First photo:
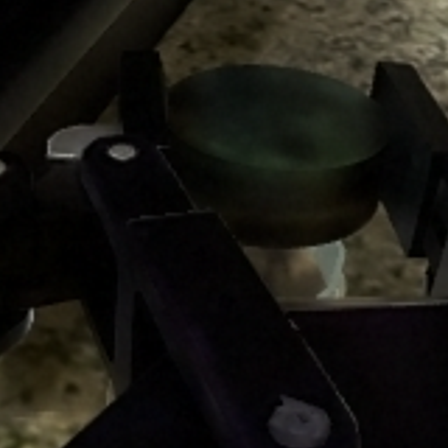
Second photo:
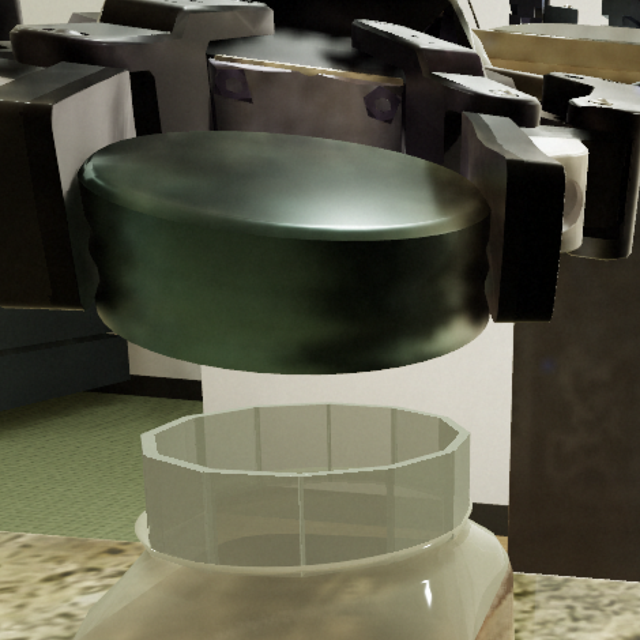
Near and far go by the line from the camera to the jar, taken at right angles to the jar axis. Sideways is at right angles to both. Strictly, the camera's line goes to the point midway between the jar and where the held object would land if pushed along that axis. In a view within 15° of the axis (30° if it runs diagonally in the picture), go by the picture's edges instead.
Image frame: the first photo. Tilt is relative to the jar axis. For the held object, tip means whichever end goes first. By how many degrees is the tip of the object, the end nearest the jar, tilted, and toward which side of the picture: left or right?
3.4° to the right
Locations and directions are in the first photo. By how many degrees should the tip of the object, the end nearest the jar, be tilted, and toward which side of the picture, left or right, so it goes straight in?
3.4° to the left
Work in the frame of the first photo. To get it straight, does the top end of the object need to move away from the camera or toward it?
Toward
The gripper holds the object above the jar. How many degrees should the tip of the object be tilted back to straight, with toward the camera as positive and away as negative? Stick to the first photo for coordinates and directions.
-14.8°
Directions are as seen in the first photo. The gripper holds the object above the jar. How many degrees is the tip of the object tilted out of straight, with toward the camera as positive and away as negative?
+14.8°
